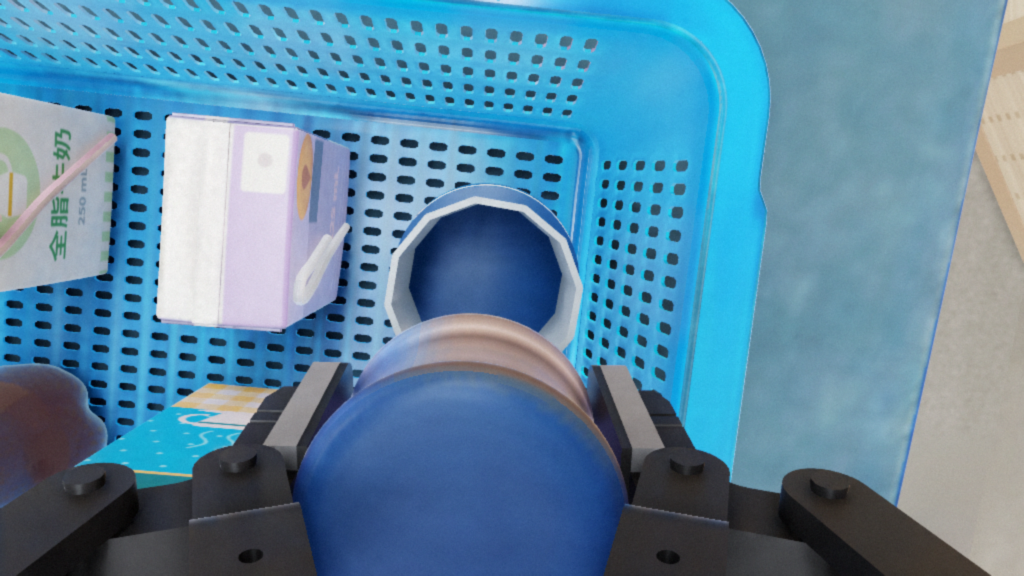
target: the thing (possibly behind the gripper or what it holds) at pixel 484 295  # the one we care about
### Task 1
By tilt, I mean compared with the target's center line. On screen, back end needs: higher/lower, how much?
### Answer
Higher, 6°
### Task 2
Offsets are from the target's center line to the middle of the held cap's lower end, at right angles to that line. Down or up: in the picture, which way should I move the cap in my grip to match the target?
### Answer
up
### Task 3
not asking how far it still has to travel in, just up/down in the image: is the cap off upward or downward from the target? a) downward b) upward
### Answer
a
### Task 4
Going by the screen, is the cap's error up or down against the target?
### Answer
The error is down on the screen.
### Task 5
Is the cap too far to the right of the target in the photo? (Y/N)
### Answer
N
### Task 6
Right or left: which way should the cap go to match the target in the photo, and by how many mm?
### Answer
Right, 2.6 mm
